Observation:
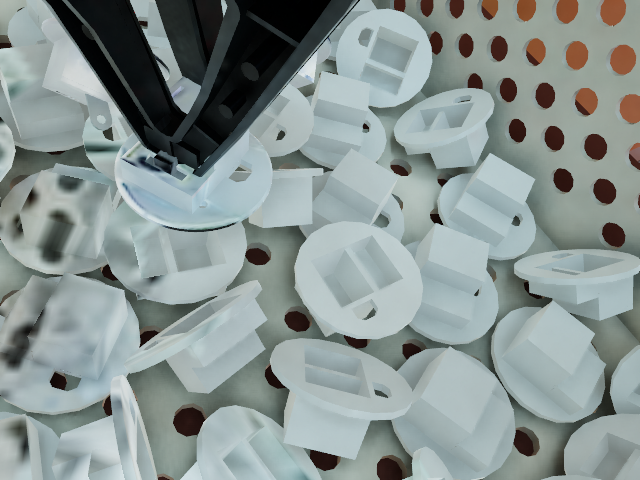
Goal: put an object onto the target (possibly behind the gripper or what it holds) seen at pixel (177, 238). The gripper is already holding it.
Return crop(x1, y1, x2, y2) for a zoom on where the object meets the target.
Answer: crop(20, 70, 370, 420)
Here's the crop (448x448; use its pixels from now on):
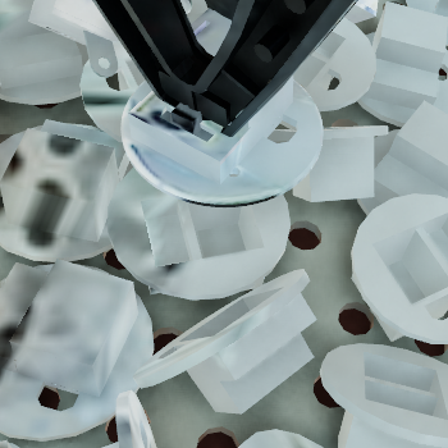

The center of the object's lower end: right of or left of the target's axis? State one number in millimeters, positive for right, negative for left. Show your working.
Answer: Bottom at x=224, y=134, target at x=201, y=216
Gap along the axis ≈ 18.4 mm
Pushed straight on, it lands at x=218, y=195
Its miss has a component of 15.2 px right
Scale that way ≈ 5.4 px/mm
Offset = 15.2 / 5.4 = 2.8 mm
So: 2.8

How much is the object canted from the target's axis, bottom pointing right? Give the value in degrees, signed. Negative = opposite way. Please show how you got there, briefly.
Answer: Bottom at x=224, y=134
20 mm back along its center line: x=224, y=46
If it were straight, that would be at x=233, y=49
The difference has a component of 9.1 px left
At about 6.8 px/mm, that's 9.1 / 6.8 = 1.3 mm
Its top leans asin(1.3 / 20) = 4° that way, so its bottom points right
So: 4

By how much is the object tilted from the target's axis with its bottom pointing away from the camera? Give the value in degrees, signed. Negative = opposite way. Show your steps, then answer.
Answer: If it were straight, the object would be seen about 40° from end-on
It's seen about 41° from end-on
Its top leans 41 - 40 = 1° away from the camera, so its bottom points toward the camera
So: -1

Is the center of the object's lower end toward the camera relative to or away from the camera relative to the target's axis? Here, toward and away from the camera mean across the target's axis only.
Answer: away

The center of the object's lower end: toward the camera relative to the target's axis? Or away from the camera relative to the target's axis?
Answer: away

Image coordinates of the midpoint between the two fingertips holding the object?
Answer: x=221, y=69

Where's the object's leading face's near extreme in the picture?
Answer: x=218, y=212

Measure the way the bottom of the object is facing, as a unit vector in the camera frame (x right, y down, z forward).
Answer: [-0.17, 0.58, 0.80]

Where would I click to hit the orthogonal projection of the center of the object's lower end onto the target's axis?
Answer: x=205, y=155
